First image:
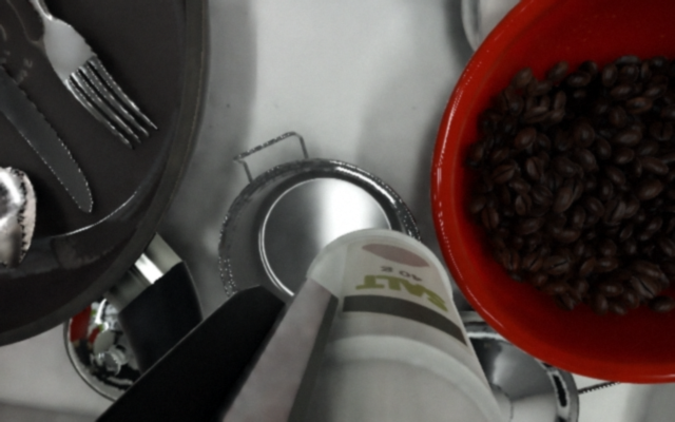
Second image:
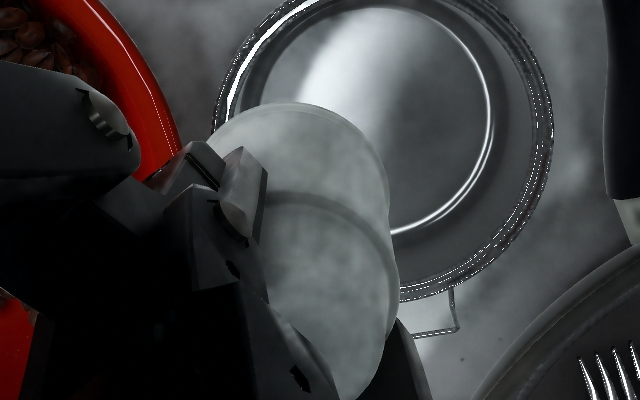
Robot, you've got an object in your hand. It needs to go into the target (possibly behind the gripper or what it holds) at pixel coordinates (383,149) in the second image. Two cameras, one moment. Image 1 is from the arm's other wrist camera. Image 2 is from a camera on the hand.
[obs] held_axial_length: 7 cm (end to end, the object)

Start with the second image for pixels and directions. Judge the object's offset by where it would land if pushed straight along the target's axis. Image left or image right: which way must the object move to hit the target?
Image right

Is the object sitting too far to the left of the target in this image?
Yes
